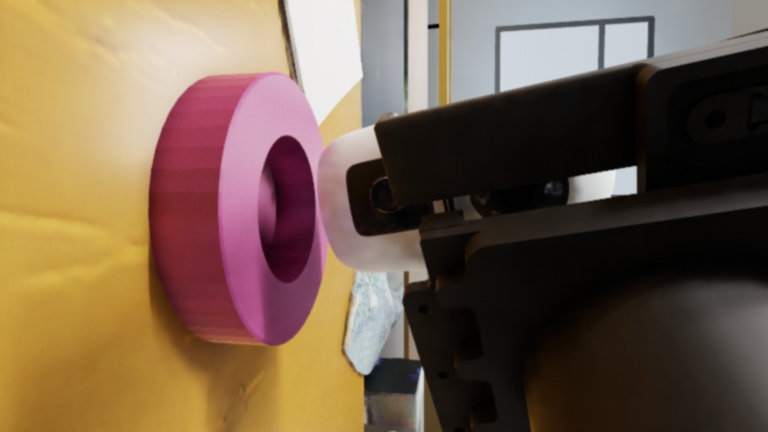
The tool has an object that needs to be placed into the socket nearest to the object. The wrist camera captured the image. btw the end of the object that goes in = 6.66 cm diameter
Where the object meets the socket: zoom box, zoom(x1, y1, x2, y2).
zoom(130, 60, 420, 350)
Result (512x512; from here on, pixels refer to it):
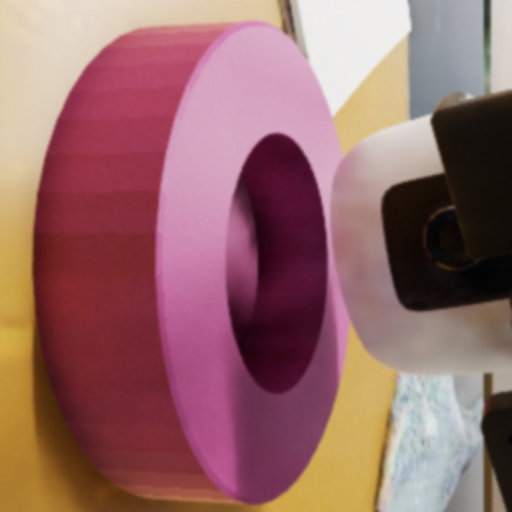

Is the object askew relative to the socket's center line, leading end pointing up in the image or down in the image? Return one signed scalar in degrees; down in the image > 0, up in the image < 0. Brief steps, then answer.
Leading end at (366, 260)
20 mm back along its center line: (439, 247)
If it were straight, that would be at (440, 260)
The difference has a component of 13.2 px up in the image
At about 3.86 px/mm, that's 13.2 / 3.86 = 3.4 mm
Its back end leans asin(3.4 / 20) = 10° that way, so its leading end points down in the image
Answer: 10

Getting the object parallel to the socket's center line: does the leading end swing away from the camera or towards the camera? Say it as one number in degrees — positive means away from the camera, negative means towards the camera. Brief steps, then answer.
If it were straight, the object would be seen about 74° from end-on
It's seen about 73° from end-on
Its back end leans 74 - 73 = 1° towards the camera, so its leading end points away from the camera
Answer: -1

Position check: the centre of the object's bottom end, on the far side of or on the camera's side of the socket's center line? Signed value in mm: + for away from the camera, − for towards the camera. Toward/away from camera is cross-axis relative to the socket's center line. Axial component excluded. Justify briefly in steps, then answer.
Leading end at (366, 260), socket at (285, 263)
Gap along the axis ≈ 20.5 mm
Pushed straight in, it lands at (293, 260)
Its miss has a component of 7.9 px away from the camera
Scale that way ≈ 1.43 px/mm
Offset = 7.9 / 1.43 = 5.5 mm
Answer: 5.5

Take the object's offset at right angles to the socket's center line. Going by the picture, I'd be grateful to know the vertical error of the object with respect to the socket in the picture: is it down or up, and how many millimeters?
Up, 0.9 mm

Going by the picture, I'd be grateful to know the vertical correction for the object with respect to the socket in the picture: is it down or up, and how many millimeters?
Down, 0.9 mm
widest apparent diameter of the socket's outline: 262 px
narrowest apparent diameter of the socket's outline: 102 px
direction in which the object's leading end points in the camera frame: [-0.97, 0.17, 0.19]
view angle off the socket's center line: 68 degrees
